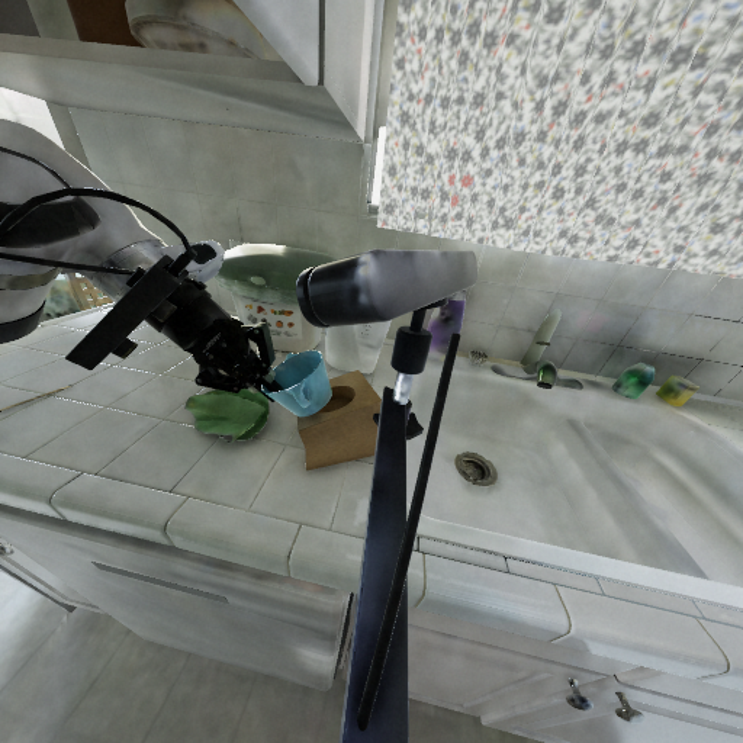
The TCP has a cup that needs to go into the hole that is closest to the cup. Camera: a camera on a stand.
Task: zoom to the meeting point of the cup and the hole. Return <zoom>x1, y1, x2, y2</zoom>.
<zoom>240, 330, 390, 480</zoom>
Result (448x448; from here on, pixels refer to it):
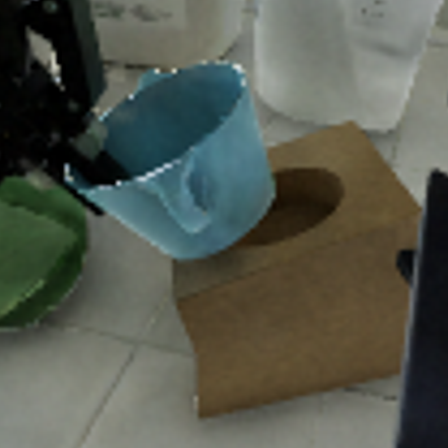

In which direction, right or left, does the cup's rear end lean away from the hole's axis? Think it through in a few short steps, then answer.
Leading end at (219, 212)
50 mm back along its center line: (169, 143)
If it were straight, that would be at (189, 130)
The difference has a component of 21.9 px left
At about 2.06 px/mm, that's 21.9 / 2.06 = 10.6 mm
Its rear end leans asin(10.6 / 50) = 12° that way, so its leading end points right
Final answer: left

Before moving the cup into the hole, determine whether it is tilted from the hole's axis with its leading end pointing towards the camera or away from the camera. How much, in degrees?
away, 6°

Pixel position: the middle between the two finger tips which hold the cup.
(116, 197)

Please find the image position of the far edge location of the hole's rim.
(262, 175)

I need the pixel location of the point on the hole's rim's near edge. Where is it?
(289, 238)

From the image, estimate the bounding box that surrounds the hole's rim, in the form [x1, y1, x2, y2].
[203, 167, 344, 247]

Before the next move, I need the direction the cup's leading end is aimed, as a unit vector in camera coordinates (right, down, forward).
[0.37, 0.76, 0.54]

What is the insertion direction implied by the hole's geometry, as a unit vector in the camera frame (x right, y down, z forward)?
[0.21, 0.89, 0.41]

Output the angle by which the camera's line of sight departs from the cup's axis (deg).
58°

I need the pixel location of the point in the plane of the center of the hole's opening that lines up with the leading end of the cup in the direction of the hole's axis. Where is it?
(225, 227)

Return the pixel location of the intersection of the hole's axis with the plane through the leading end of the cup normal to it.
(269, 189)
